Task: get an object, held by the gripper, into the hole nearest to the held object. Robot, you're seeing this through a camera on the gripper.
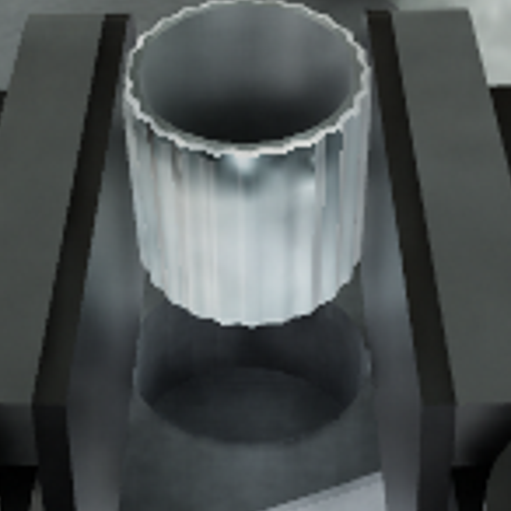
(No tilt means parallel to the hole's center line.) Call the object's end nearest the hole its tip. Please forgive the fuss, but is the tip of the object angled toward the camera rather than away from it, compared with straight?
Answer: No

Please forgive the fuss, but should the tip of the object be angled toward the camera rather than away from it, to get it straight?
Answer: Yes

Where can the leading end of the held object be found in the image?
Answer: (250, 247)

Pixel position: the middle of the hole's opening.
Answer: (248, 355)

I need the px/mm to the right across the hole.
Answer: 14.0

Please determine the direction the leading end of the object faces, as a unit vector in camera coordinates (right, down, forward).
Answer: [0.04, 0.82, 0.57]

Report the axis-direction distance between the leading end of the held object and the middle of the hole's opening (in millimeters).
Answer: 9.8 mm

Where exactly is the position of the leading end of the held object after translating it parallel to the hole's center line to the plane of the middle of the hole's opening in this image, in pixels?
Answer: (249, 354)

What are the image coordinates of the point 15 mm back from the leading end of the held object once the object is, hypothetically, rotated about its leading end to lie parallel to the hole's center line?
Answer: (250, 65)

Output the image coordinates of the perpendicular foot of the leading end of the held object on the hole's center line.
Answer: (248, 248)

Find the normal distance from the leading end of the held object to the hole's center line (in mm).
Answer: 0.2 mm
